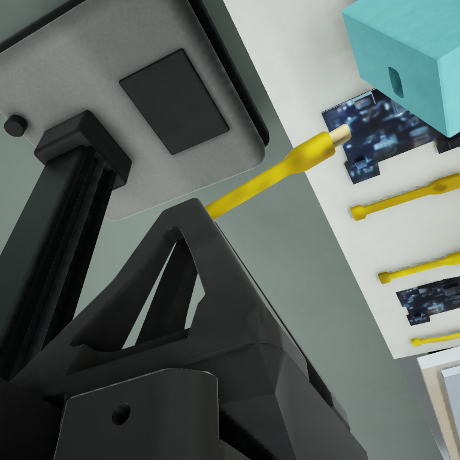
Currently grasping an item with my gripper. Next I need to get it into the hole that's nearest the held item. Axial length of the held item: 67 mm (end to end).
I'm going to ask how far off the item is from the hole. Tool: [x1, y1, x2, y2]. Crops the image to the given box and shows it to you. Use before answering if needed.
[200, 0, 460, 260]
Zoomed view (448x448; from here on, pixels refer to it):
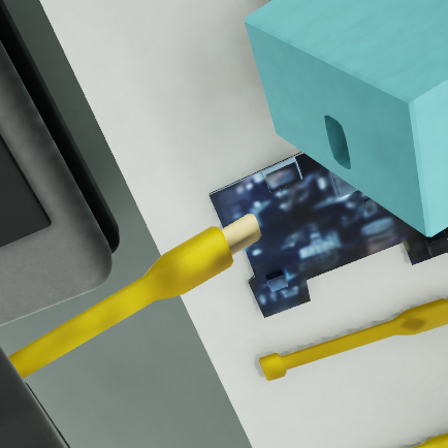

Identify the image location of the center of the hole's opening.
[337, 142]

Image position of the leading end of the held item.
[257, 225]

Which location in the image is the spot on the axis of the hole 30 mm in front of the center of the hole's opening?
[205, 225]

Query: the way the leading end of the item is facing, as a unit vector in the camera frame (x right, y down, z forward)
[0.86, -0.50, -0.11]

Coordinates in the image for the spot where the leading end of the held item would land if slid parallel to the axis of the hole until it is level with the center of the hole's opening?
[360, 161]

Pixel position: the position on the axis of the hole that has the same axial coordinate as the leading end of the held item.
[237, 205]

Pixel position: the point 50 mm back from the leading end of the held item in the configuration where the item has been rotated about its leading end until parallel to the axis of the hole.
[39, 360]

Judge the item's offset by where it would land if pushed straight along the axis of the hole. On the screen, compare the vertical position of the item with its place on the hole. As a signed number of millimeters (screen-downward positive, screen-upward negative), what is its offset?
+5.3 mm

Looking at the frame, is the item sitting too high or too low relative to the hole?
Too low

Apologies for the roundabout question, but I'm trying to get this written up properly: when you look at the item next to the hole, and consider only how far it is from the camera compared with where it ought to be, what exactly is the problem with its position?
It's too close to the camera
